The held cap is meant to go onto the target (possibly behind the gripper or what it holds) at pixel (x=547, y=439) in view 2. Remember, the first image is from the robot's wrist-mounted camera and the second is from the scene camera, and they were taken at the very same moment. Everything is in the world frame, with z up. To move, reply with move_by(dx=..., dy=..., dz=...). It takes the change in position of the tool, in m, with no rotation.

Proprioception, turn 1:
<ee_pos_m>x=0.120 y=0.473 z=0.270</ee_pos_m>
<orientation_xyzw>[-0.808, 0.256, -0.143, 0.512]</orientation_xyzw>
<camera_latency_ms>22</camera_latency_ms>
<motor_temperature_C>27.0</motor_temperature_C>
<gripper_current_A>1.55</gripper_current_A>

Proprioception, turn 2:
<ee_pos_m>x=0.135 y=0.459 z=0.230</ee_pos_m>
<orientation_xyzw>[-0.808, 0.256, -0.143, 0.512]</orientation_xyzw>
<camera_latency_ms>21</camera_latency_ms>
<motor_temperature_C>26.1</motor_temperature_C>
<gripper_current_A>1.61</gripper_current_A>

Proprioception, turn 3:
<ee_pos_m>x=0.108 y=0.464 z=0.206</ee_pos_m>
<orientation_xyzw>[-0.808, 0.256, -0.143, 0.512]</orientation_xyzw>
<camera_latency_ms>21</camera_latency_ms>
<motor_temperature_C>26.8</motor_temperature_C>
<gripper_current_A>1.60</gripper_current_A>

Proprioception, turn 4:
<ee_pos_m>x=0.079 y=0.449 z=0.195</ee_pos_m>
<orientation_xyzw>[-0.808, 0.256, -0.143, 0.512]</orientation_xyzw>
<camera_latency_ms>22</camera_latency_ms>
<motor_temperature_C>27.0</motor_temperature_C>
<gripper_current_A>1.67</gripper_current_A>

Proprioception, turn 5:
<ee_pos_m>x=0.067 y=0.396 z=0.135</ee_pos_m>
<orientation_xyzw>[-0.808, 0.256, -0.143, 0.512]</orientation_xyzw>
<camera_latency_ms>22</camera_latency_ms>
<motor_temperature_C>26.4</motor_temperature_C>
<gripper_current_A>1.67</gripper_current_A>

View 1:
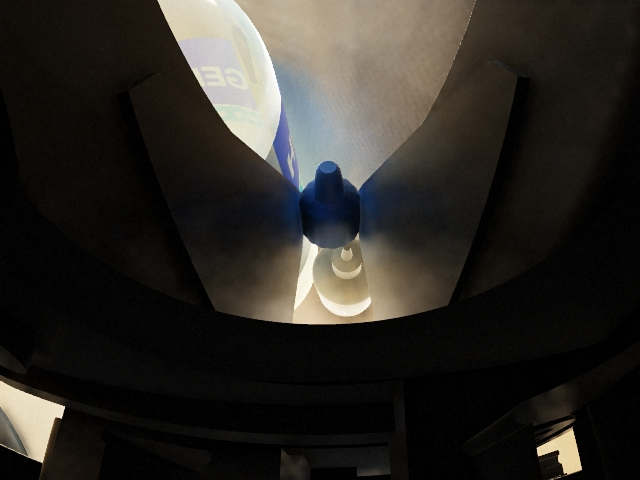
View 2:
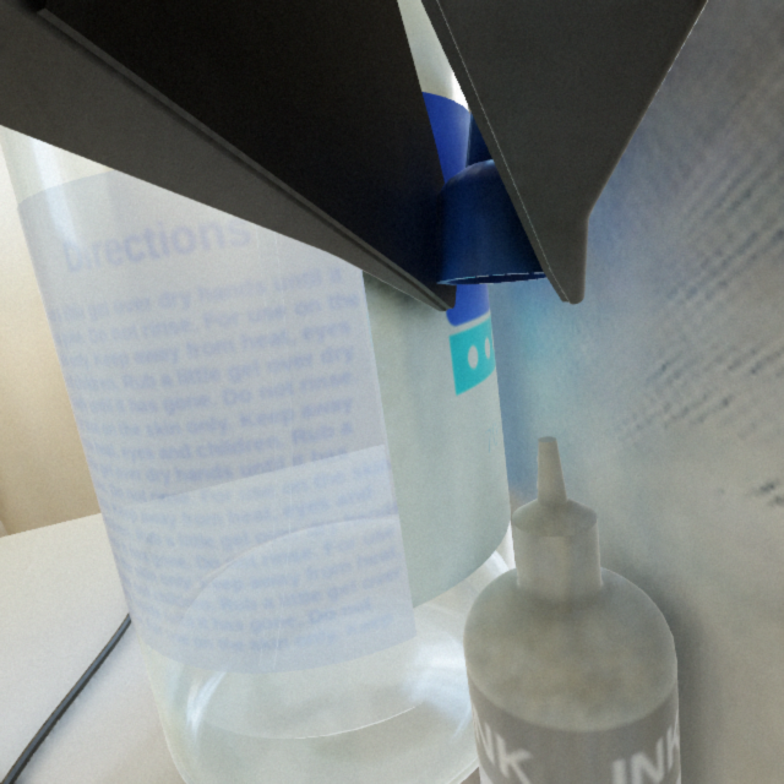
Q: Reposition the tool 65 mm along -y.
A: move_by(dx=0.000, dy=-0.065, dz=0.000)
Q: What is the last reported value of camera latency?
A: 22 ms
